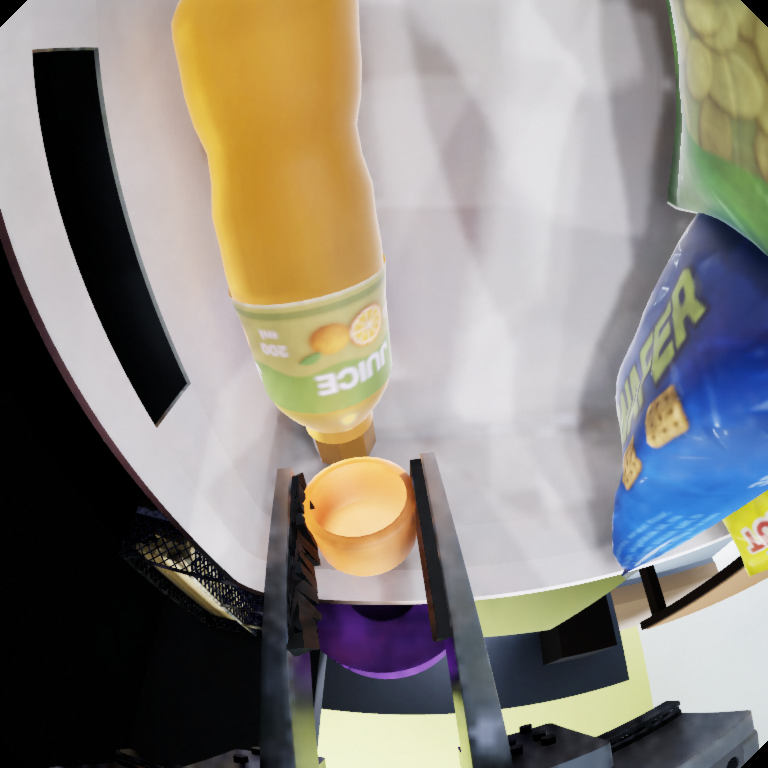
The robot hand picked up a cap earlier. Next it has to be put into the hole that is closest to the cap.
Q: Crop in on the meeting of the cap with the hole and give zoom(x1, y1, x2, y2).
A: zoom(270, 430, 470, 630)
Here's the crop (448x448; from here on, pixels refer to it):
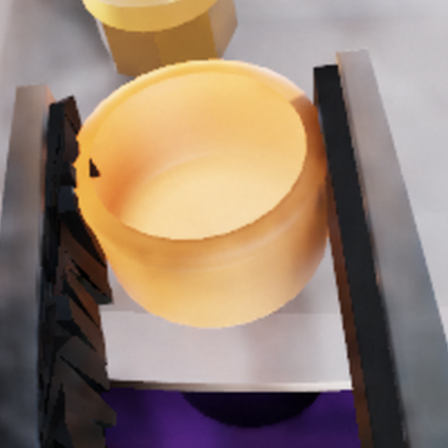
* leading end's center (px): (218, 237)
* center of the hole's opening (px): (251, 350)
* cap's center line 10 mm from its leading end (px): (207, 194)
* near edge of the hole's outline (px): (272, 425)
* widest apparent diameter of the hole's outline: 167 px
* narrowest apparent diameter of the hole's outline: 149 px
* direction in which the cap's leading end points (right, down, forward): [0.11, 0.84, 0.53]
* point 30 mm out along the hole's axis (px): (235, 289)
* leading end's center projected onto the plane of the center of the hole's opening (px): (251, 360)
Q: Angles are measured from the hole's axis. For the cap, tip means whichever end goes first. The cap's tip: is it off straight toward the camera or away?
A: Toward, by 7°.
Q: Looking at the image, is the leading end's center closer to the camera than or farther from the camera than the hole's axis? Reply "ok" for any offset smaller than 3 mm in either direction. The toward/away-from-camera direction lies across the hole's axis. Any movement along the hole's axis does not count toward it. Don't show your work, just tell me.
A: ok
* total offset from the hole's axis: 2.3 mm
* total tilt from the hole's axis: 7 deg
